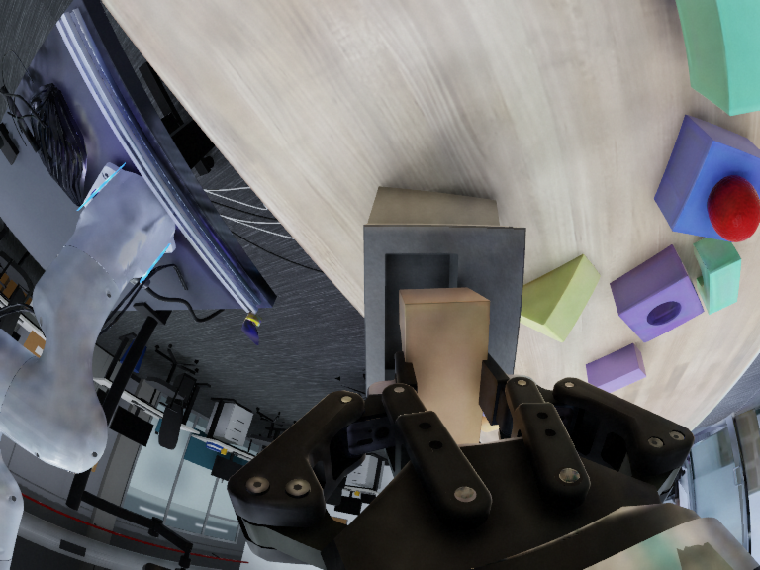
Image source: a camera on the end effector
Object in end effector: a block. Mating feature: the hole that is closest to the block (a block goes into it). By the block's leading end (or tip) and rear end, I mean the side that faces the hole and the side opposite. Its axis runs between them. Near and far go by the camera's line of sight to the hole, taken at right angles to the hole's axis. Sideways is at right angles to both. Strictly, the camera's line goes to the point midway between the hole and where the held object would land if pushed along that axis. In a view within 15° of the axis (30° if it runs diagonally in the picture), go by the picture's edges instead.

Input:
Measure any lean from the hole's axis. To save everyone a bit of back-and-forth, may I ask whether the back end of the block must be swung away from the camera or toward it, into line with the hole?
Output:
Away

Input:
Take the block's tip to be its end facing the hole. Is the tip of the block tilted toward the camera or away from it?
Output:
away

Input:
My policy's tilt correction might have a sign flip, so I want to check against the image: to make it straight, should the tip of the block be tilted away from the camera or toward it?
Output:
The tip should be tilted toward the camera.

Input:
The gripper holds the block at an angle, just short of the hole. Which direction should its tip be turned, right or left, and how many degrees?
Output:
Right, 2 degrees

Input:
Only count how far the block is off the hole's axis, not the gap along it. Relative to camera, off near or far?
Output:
Far
